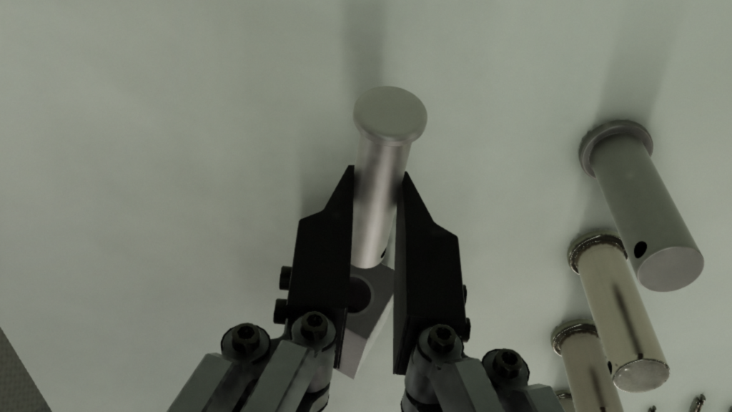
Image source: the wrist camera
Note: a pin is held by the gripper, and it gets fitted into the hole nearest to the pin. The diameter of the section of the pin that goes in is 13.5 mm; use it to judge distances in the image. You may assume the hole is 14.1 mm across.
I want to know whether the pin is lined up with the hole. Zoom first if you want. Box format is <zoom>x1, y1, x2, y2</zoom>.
<zoom>240, 110, 460, 330</zoom>
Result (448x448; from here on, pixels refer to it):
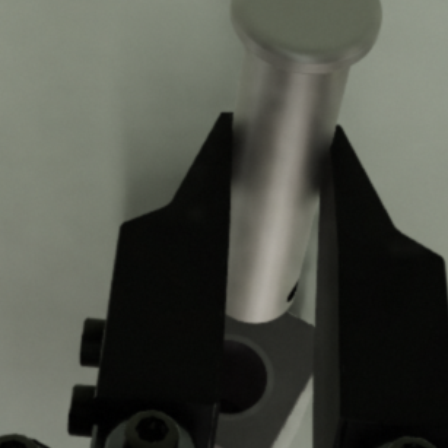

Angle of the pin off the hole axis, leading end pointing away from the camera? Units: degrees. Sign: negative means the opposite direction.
-6

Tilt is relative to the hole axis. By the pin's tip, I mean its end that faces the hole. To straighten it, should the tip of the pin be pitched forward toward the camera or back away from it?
The tip should be pitched back away from the camera.

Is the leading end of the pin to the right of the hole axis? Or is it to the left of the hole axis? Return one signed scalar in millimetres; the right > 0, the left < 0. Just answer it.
0.4

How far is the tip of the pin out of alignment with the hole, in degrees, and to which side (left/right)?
2 degrees, right

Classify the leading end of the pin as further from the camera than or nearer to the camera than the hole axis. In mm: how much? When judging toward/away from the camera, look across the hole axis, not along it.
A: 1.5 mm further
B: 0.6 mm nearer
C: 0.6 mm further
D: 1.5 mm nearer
C

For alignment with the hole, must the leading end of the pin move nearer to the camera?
yes

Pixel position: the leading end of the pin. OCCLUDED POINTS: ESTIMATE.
(252, 286)

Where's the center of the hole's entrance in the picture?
(227, 376)

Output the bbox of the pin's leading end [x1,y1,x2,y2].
[209, 251, 295, 324]

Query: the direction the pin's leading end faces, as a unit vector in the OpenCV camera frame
[-0.11, 0.59, 0.80]

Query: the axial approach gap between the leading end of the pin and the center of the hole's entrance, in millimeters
35.2 mm

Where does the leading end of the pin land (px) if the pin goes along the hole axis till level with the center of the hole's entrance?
(230, 373)

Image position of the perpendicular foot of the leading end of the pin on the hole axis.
(249, 289)
